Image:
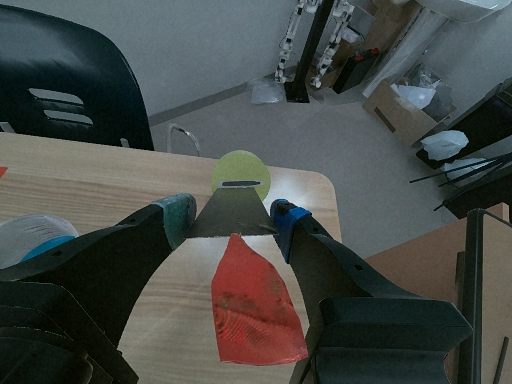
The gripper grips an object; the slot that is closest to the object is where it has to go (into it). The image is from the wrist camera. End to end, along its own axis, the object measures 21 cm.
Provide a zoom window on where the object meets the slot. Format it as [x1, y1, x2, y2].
[170, 130, 330, 290]
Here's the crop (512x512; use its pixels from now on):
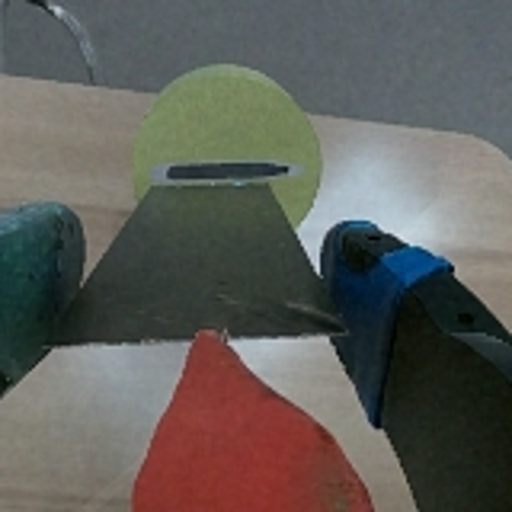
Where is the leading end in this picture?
(209, 185)
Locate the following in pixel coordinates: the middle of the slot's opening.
(228, 170)
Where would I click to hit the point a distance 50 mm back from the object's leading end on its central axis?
(212, 209)
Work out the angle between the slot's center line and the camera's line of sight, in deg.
15°
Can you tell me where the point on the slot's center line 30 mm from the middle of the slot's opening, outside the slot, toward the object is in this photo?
(231, 192)
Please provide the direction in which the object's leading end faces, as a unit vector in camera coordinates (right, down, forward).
[-0.11, -0.16, 0.98]
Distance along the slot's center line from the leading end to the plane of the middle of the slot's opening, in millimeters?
Unclear from this far: about 8 to 35 mm. A closer look would settle it.
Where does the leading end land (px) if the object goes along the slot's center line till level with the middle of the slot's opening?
(209, 171)
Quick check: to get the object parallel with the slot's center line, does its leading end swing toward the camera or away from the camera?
Toward
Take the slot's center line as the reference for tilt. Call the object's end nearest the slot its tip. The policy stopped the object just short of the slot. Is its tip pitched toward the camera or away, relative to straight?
Its tip is pitched away from the camera.
